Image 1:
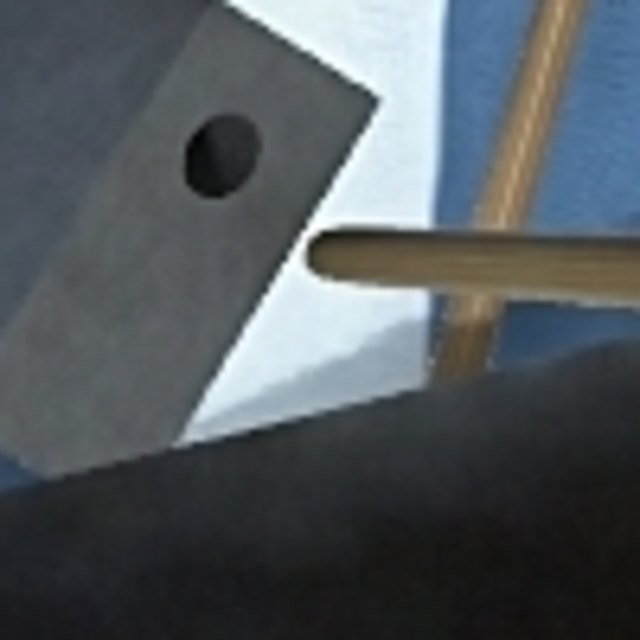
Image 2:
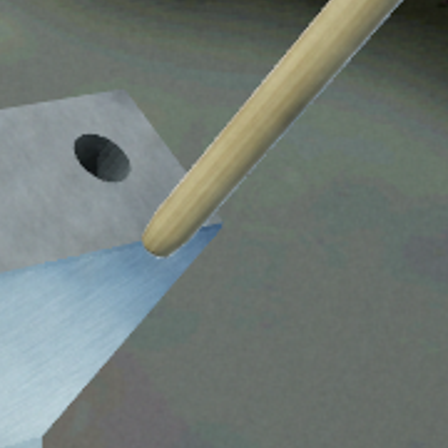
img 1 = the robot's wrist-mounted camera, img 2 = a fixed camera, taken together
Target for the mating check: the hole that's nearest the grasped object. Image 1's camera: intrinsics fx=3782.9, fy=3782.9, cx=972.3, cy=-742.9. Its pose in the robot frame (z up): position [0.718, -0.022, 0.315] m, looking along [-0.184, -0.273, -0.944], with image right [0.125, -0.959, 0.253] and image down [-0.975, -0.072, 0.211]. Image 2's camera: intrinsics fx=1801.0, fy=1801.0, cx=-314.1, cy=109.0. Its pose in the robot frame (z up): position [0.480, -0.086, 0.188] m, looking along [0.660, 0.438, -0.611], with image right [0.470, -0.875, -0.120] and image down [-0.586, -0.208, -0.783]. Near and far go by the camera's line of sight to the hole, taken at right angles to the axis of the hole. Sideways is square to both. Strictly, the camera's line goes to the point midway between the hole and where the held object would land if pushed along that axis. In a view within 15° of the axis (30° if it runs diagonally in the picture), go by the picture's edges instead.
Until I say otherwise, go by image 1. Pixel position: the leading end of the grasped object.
(316,253)
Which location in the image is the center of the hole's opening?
(222,155)
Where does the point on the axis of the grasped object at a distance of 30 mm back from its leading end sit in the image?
(595,268)
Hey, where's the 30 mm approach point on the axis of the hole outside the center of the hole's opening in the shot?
(477,311)
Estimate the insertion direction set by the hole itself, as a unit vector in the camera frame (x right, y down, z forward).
[-0.66, -0.14, 0.74]
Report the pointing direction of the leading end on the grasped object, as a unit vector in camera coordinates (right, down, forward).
[-0.70, 0.15, 0.70]
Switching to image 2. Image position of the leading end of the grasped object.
(151,250)
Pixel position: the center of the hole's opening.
(102,158)
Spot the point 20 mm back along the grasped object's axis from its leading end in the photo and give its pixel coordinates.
(295,82)
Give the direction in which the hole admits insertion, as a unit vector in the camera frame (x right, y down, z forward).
[-0.32, 0.65, 0.69]
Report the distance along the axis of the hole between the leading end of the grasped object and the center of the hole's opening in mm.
0.5 mm
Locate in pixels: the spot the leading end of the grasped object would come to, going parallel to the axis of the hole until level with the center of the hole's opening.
(148,254)
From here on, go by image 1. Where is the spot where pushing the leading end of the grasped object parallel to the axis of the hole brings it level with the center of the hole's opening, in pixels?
(312,250)
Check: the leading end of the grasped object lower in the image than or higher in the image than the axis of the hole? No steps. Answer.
Lower
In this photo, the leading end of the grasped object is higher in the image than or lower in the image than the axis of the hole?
Lower
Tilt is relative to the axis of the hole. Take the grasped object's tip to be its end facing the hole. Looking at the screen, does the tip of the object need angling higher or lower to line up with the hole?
Higher
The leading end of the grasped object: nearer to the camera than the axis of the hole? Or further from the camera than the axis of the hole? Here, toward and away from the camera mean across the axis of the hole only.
Further
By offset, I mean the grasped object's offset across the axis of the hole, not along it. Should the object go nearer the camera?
Yes
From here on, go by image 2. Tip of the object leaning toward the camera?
Yes
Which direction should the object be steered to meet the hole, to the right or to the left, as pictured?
It should be steered to the left.
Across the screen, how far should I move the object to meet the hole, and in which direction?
8.6 mm to the left
